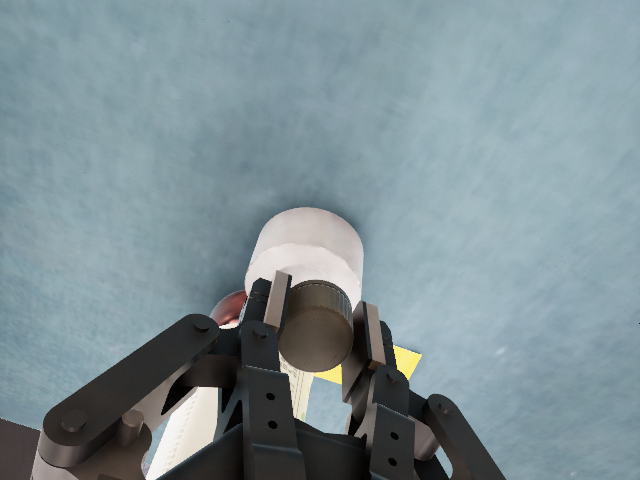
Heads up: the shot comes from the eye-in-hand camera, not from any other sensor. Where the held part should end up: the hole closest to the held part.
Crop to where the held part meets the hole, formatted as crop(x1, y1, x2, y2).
crop(170, 130, 410, 370)
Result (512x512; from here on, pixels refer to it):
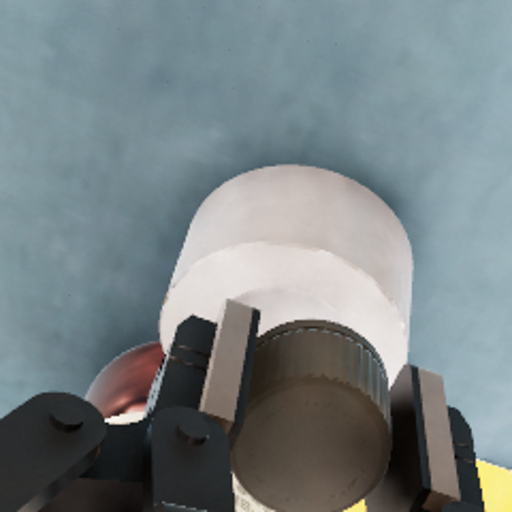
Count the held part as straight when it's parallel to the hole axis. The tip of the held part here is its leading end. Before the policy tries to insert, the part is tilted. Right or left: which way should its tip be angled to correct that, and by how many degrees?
Right, 4 degrees
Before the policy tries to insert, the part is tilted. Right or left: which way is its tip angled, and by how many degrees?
Left, 4 degrees
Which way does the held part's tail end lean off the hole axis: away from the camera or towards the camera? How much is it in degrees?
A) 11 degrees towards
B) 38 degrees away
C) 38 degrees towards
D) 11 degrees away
A
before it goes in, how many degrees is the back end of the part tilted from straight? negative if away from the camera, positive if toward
+11°
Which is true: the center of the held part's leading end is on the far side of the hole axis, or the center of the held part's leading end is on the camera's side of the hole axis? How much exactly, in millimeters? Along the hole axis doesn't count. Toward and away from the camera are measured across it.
17.8 mm to the camera's side
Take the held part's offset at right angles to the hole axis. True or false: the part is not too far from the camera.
True
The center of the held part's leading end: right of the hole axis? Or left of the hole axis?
right
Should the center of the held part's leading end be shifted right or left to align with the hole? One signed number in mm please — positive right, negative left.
-7.4
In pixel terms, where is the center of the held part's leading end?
[310, 389]
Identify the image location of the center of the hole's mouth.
[282, 345]
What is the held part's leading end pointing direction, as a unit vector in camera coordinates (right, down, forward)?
[0.01, -0.42, 0.91]
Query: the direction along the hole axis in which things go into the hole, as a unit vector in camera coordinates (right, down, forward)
[0.10, -0.57, 0.81]
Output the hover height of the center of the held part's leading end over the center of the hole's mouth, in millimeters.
31.1
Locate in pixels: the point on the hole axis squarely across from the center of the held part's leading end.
[261, 447]
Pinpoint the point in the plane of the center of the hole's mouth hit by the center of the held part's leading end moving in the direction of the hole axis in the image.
[327, 288]
